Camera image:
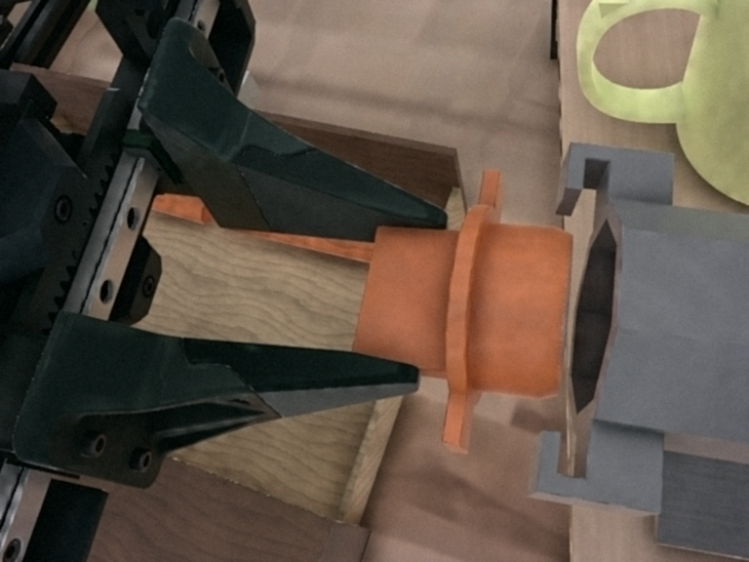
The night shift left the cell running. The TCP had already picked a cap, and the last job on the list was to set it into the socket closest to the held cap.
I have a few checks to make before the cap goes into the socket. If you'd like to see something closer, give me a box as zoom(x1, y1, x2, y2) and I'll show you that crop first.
zoom(280, 90, 670, 480)
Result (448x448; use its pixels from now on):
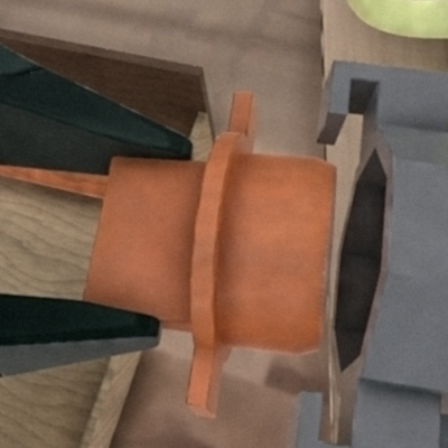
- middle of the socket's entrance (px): (358, 261)
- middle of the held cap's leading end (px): (328, 258)
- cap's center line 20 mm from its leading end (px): (225, 248)
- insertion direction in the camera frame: [0.98, 0.14, -0.13]
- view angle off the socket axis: 80°
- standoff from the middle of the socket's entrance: 5.2 mm
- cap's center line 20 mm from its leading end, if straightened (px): (224, 242)
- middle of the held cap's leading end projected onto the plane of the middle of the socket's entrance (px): (356, 262)
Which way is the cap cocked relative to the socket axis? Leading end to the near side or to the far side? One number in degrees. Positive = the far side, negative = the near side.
-10
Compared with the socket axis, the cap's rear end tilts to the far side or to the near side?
far side
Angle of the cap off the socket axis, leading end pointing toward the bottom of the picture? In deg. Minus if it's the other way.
-3
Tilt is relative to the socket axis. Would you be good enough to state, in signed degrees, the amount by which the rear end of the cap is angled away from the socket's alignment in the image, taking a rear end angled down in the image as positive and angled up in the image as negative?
+3°
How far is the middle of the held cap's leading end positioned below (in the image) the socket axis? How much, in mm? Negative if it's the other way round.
0.2
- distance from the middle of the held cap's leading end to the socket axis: 2.0 mm
